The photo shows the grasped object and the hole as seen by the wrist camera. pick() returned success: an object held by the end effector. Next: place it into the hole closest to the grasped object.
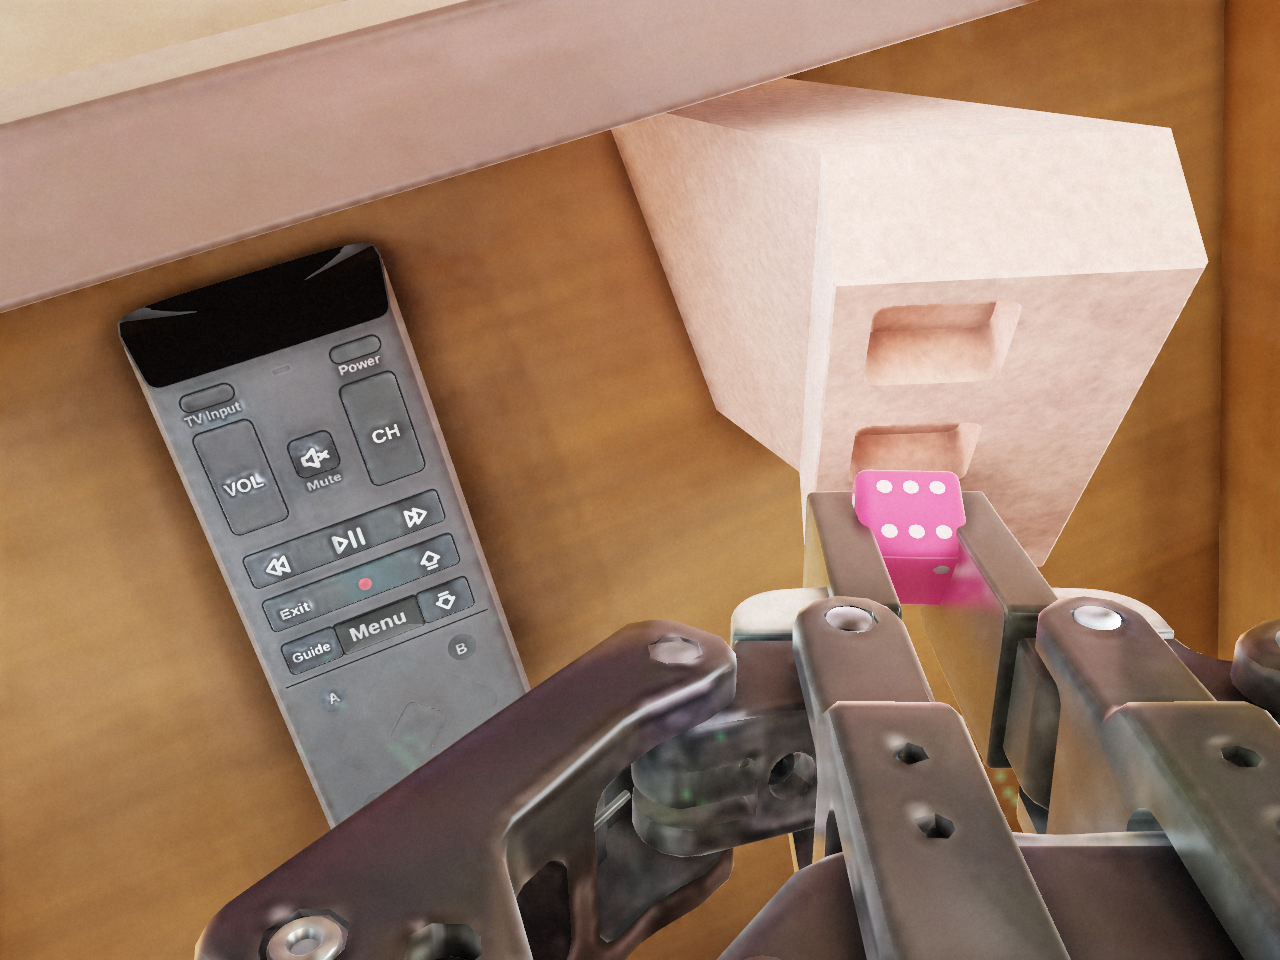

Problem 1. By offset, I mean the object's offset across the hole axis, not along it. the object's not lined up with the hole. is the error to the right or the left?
to the left
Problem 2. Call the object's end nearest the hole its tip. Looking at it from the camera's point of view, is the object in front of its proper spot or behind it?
front
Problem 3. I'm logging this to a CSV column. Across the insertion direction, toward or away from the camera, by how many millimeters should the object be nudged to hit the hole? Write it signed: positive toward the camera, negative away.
-3.6
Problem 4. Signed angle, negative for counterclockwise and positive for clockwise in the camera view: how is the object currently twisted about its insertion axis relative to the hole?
5°
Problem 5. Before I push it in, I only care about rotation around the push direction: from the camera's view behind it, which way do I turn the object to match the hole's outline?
Counterclockwise
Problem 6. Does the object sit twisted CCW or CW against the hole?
It sits twisted 5° CW.
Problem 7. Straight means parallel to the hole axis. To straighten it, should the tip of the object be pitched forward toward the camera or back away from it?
The tip should be pitched forward toward the camera.
